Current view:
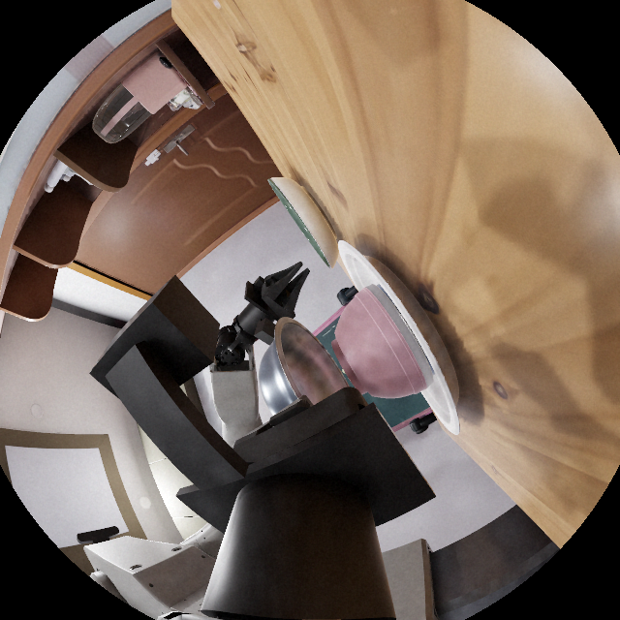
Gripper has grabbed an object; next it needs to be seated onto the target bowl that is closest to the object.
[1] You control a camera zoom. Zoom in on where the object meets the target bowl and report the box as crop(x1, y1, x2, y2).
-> crop(220, 280, 440, 500)
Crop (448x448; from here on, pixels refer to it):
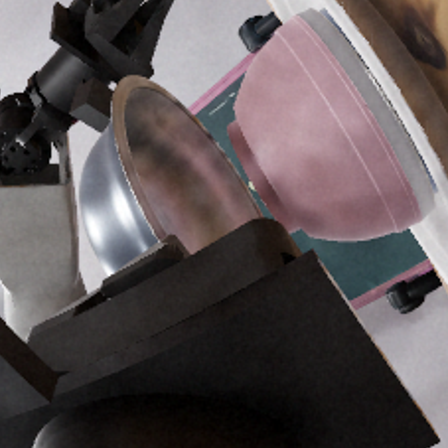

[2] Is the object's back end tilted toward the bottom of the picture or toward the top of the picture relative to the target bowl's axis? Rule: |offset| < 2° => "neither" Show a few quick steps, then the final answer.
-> Leading end at [214, 198]
50 mm back along its center line: [140, 240]
If it were straight, that would be at [136, 240]
The difference has a component of 2.0 px toward the bottom of the picture
At about 1.8 px/mm, that's 2.0 / 1.8 = 1.1 mm
Its back end leans asin(1.1 / 50) = 1° that way, so its leading end points toward the top of the picture
Final answer: neither

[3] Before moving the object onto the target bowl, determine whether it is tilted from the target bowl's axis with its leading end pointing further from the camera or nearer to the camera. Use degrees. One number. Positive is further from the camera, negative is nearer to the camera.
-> -5

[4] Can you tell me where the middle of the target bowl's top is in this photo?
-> [259, 179]

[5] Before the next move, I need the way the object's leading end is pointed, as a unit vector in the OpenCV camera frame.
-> [0.80, -0.56, -0.21]

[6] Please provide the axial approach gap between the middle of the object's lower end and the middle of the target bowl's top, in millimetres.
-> 25.0 mm

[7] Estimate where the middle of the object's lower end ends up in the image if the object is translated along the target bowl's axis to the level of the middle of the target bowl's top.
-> [255, 174]
